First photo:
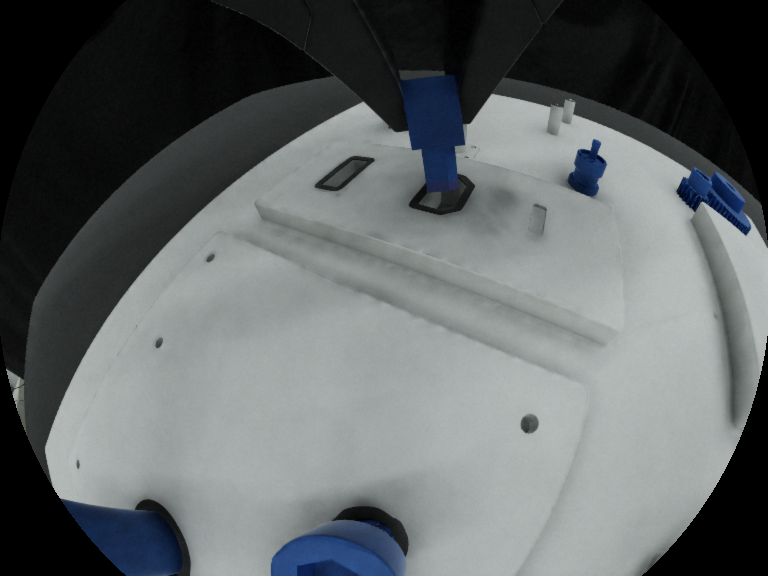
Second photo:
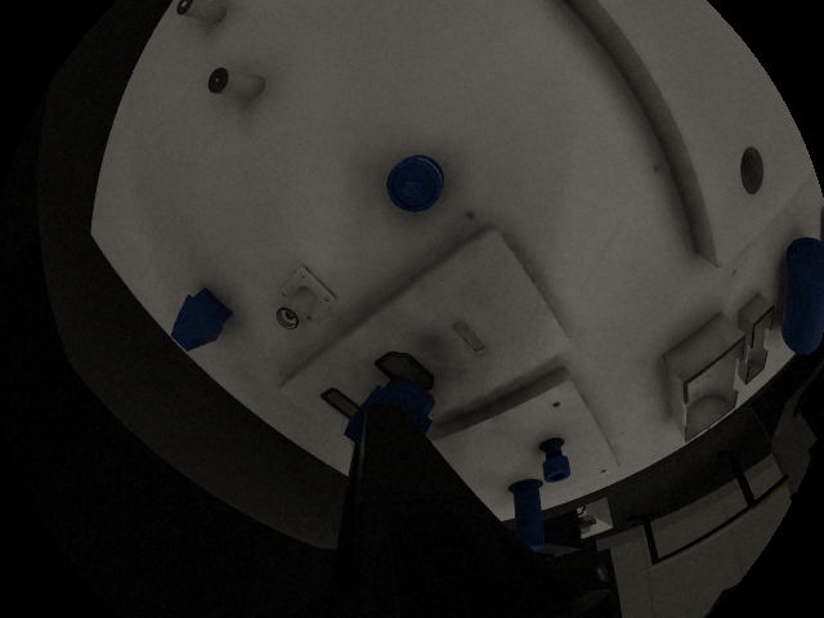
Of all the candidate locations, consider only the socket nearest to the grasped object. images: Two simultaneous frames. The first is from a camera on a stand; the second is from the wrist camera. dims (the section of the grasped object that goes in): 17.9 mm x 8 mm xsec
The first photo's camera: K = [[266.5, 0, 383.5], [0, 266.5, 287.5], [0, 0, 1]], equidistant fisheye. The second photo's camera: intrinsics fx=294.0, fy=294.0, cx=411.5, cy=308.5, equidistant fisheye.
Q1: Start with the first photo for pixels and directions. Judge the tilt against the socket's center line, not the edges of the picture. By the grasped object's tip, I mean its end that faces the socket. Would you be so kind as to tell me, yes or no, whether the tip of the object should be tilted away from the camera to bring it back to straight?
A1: Yes
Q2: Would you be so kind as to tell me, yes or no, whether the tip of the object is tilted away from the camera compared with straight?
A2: No
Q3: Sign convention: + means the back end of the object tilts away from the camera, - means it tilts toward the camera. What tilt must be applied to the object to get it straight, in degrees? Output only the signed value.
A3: -17
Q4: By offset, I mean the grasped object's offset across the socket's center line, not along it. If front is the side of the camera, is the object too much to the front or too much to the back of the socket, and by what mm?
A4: Too much to the front, 4.1 mm.
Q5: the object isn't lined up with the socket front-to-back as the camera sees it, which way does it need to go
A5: back, away from the camera
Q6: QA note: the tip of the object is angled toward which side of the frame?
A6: Right
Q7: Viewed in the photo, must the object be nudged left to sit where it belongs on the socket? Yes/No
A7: No
